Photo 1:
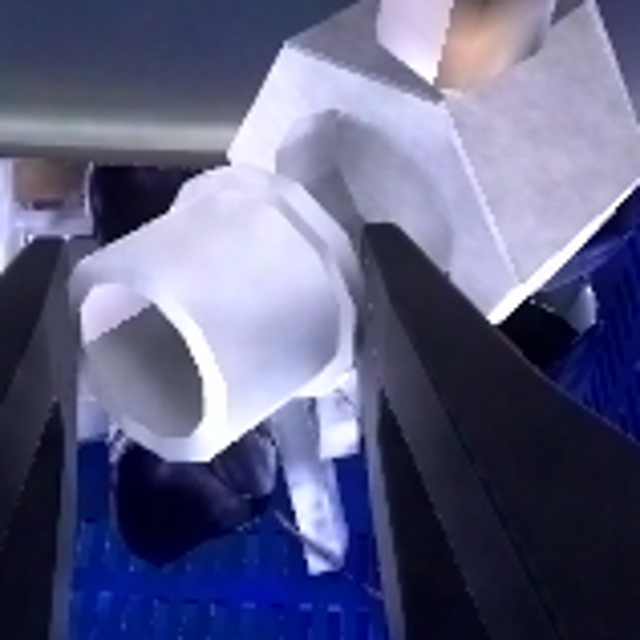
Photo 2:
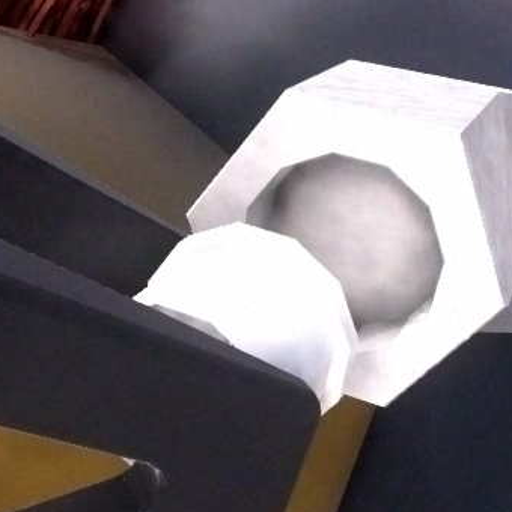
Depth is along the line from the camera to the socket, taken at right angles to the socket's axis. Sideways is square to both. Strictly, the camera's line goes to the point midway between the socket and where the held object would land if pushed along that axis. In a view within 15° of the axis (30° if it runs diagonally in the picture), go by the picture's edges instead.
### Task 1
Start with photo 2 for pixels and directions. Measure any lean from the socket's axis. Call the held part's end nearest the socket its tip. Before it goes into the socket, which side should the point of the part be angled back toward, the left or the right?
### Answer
It should be angled back toward the left.

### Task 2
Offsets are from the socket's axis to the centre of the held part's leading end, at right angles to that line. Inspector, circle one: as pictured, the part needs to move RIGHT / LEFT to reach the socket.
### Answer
Right

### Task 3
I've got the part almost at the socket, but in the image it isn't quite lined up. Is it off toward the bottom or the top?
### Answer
bottom

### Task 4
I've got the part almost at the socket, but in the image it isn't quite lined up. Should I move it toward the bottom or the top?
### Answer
top

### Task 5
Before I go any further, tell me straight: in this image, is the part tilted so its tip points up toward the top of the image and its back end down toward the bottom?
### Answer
Yes
